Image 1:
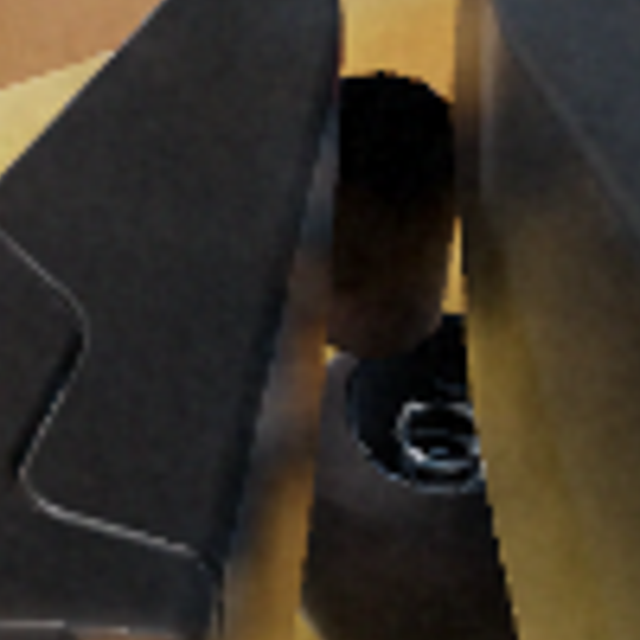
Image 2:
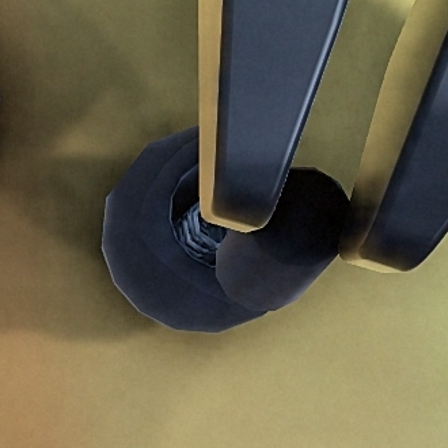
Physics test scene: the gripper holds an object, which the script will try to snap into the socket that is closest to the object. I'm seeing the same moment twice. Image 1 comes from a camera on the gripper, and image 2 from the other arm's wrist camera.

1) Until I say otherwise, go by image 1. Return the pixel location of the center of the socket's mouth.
(445, 404)
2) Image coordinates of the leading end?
(367, 296)
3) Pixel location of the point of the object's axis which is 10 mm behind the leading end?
(382, 165)
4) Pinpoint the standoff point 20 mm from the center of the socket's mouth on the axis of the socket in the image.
(437, 101)
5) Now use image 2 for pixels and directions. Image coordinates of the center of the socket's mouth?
(226, 211)
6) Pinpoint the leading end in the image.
(261, 267)
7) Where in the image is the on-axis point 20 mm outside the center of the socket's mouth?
(305, 146)
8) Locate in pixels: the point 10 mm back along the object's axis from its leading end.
(292, 226)
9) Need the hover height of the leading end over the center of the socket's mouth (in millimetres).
2.7
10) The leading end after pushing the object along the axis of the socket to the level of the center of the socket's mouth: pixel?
(251, 273)
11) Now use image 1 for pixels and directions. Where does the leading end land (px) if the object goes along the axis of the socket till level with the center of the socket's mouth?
(369, 333)
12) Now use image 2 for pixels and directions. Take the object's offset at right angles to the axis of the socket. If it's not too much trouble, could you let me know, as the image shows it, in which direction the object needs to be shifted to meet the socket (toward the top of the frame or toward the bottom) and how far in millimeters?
Toward the top of the frame, 5.1 mm
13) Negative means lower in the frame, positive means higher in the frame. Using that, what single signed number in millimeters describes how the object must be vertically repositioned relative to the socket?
+5.1 mm
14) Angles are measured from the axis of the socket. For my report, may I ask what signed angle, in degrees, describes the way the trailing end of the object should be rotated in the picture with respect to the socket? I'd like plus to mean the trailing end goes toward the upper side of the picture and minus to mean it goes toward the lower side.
-6.7°
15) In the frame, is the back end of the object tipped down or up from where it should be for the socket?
up
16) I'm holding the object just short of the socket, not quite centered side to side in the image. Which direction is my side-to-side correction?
Leftward.
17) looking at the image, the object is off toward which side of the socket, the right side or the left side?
the right side
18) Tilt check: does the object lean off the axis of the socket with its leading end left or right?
right
